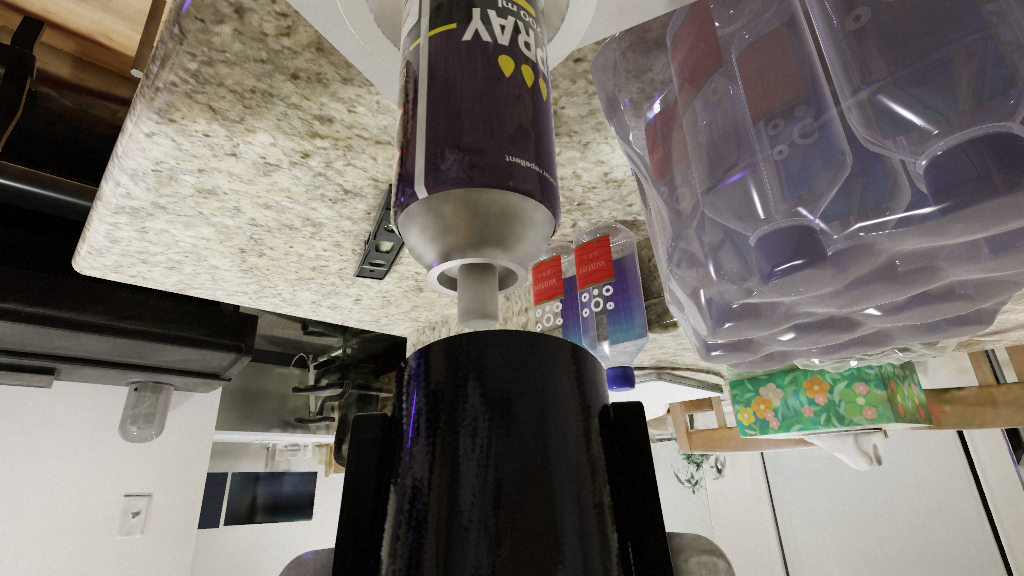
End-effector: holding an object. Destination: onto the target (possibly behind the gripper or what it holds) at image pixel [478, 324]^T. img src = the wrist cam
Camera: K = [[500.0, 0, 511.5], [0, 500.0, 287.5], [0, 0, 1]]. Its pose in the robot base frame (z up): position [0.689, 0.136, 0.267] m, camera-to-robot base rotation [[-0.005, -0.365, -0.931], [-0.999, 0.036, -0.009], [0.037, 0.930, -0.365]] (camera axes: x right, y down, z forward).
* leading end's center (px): [500, 387]
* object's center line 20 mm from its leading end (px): [501, 468]
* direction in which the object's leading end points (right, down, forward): [-0.02, -0.78, 0.63]
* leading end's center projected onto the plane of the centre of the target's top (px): [498, 311]
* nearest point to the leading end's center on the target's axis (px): [479, 396]

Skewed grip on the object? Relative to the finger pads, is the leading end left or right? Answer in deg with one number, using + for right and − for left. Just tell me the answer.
1

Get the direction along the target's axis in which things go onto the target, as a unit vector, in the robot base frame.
[0.00, 0.00, -1.00]

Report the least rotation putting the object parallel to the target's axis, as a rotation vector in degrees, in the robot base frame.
[1, -18, 0]

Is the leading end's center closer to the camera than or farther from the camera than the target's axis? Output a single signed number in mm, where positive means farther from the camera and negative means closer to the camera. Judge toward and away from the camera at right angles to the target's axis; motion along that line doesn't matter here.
-11.7

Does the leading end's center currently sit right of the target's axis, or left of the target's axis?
right

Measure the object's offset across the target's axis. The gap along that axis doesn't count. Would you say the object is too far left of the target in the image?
No

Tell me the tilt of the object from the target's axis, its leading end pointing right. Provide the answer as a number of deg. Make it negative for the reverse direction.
1

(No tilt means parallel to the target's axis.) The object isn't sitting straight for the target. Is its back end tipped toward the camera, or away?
Toward

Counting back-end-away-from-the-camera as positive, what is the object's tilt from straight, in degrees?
-18 degrees

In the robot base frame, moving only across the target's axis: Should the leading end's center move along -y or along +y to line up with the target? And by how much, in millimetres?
6.1 mm +y
